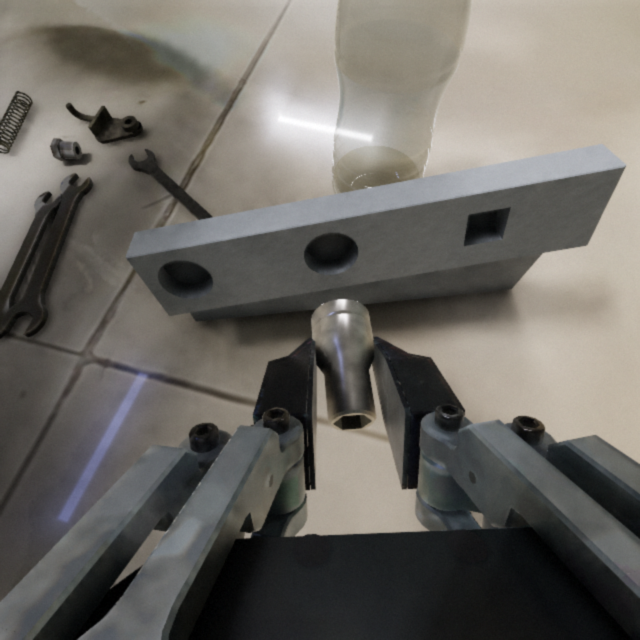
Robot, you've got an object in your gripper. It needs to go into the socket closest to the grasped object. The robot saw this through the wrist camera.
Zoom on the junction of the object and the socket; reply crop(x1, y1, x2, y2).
crop(210, 190, 490, 470)
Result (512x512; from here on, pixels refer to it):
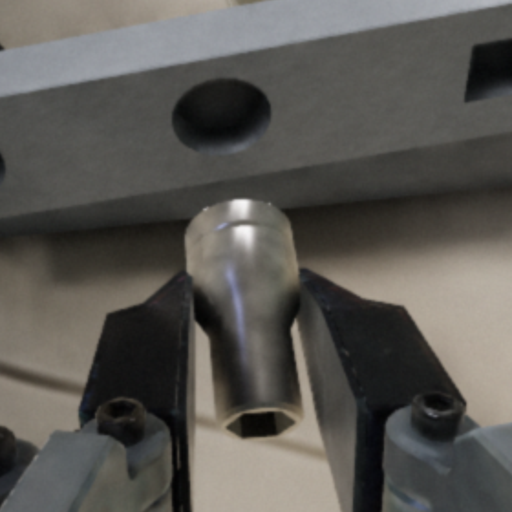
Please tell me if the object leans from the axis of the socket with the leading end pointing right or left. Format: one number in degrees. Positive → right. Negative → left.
1
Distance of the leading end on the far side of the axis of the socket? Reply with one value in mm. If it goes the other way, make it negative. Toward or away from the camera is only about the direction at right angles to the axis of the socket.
-3.5
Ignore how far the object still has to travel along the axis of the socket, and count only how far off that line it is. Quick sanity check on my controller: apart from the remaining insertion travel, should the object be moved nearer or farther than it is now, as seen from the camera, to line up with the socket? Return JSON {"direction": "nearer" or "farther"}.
{"direction": "farther"}
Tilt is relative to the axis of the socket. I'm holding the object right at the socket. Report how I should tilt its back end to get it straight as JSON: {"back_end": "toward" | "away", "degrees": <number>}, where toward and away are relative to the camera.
{"back_end": "toward", "degrees": 2}
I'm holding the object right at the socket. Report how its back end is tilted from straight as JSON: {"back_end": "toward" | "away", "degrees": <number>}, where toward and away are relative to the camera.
{"back_end": "away", "degrees": 2}
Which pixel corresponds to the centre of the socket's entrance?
[221, 118]
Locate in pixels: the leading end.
[237, 226]
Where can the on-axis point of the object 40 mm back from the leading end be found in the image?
[259, 413]
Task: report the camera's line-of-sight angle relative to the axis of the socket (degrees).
41 degrees
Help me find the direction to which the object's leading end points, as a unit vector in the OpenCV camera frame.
[-0.06, -0.79, 0.61]
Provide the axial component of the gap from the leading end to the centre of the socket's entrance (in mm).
37.0 mm
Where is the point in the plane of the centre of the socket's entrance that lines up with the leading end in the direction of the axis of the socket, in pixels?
[220, 107]
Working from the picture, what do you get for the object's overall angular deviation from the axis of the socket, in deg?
2 degrees
